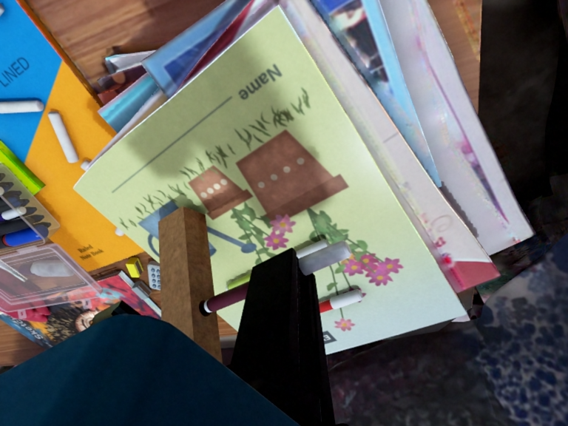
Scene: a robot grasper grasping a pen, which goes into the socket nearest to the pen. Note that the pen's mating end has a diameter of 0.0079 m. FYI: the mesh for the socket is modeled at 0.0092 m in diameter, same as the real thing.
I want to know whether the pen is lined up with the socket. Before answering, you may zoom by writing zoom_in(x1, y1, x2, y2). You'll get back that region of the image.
zoom_in(170, 240, 270, 340)
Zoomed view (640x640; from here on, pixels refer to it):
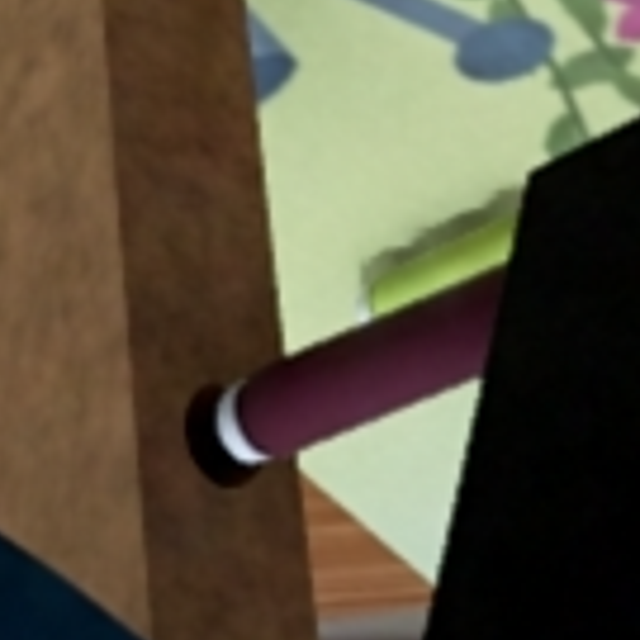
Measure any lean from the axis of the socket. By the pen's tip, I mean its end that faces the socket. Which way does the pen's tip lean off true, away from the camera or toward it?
Toward
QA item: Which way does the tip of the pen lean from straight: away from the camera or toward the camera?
The tip leans 3.8° toward the camera.
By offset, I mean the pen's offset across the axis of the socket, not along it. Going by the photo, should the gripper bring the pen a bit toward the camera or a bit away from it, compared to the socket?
A bit away from the camera, 2 mm.
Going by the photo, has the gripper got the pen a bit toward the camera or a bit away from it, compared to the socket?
A bit toward the camera, 2 mm.
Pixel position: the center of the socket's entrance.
(225, 434)
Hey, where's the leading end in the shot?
(232, 429)
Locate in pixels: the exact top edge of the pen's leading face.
(219, 393)
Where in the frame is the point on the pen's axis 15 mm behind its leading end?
(367, 372)
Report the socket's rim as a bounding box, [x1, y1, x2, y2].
[184, 381, 264, 488]
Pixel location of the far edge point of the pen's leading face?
(255, 419)
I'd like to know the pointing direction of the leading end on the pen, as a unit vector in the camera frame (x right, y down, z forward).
[-0.84, 0.42, 0.35]
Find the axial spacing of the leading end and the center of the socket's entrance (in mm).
3
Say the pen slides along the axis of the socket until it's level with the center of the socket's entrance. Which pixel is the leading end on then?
(211, 437)
